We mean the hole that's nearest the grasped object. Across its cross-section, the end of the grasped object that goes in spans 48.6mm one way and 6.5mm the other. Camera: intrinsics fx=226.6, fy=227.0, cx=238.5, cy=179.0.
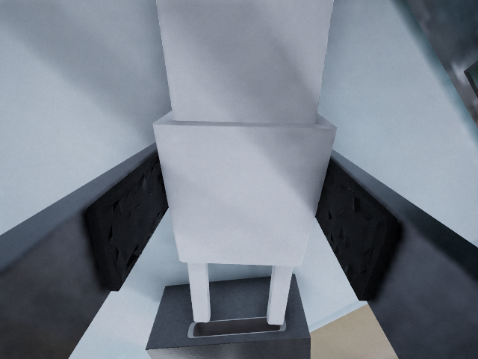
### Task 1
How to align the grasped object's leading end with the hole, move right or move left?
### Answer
left
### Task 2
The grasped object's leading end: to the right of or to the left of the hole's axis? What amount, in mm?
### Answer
right, 2.4 mm
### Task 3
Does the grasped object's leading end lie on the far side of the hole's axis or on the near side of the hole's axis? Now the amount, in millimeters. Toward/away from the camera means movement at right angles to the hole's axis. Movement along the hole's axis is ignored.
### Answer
near side, 1.0 mm
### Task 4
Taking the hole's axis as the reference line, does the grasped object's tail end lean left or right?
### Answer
right
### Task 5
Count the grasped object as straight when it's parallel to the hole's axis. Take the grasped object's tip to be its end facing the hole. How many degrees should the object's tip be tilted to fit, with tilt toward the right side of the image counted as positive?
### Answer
9.0°
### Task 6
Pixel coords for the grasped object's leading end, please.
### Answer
[238, 318]
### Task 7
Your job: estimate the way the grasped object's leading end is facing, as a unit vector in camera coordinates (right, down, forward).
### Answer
[-0.01, 0.88, 0.47]
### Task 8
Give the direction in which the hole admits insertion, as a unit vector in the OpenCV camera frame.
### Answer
[0.15, 0.86, 0.49]
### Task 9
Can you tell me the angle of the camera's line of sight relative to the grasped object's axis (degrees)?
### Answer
30.6°
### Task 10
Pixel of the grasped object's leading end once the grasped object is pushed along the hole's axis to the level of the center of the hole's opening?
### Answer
[240, 326]
